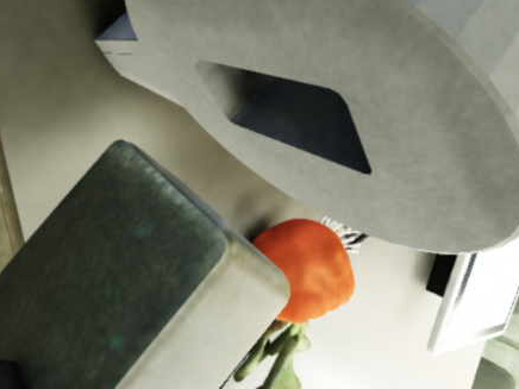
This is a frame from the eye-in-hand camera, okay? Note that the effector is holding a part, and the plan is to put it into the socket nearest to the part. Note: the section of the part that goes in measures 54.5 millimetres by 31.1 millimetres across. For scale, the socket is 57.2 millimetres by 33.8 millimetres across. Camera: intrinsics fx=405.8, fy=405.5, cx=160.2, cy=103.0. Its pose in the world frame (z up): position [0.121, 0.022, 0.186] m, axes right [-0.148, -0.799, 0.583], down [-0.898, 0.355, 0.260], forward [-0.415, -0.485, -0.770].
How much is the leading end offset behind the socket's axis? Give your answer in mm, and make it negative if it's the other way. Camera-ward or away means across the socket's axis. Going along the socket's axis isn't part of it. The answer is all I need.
-10.9
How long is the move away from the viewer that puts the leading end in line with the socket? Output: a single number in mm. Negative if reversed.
10.9
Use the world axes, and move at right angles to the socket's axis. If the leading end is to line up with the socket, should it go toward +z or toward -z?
-z
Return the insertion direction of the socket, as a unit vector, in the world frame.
[0.42, -0.91, 0.00]
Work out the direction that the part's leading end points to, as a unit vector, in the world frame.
[0.56, -0.83, 0.09]
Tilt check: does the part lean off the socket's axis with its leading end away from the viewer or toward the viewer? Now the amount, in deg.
toward, 10 degrees
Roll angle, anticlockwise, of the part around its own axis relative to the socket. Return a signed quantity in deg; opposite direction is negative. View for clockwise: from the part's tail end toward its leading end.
-1
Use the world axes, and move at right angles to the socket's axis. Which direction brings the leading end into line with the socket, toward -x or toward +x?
-x
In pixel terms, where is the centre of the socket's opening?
(271, 110)
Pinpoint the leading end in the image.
(199, 197)
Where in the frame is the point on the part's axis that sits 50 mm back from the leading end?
(72, 360)
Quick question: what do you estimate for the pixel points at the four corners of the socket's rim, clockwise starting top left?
(188, 56), (343, 91), (374, 177), (228, 121)
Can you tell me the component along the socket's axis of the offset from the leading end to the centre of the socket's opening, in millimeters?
36.5 mm
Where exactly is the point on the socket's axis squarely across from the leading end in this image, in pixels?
(194, 201)
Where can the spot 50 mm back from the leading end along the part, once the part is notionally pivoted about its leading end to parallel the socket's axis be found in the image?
(56, 367)
